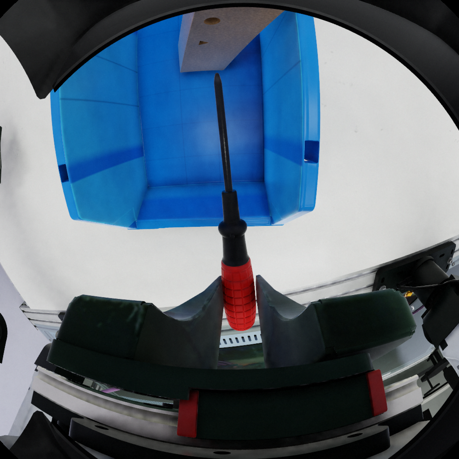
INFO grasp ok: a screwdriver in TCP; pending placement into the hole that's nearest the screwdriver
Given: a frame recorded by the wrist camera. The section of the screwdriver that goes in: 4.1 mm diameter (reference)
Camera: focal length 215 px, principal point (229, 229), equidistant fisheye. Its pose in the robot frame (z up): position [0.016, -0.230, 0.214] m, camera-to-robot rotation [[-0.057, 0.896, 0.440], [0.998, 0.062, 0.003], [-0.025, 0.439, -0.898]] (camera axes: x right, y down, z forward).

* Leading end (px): (216, 73)
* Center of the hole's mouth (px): (212, 21)
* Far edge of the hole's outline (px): (212, 24)
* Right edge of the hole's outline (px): (220, 20)
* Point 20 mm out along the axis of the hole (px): (215, 53)
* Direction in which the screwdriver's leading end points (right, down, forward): [-0.10, -0.92, -0.38]
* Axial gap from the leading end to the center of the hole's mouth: 30 mm
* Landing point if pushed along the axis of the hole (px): (212, 26)
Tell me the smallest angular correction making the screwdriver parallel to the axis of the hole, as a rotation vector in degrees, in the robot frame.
[0, 3, -1]
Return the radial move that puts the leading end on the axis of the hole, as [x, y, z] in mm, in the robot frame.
[-0.1, 0.4, 6.5]
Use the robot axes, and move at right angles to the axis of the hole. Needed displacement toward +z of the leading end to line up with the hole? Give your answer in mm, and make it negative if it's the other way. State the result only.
7
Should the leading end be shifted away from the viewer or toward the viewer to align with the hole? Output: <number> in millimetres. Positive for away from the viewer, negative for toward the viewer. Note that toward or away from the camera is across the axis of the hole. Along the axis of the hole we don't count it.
-7
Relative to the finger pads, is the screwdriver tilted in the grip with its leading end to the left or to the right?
Left
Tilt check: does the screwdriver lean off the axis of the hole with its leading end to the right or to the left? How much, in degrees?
1 degree left
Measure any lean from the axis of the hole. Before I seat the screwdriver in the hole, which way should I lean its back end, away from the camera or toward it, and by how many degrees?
Away from the camera, by 3 degrees.
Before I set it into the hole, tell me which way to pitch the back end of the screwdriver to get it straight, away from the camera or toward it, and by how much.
Away from the camera by 3°
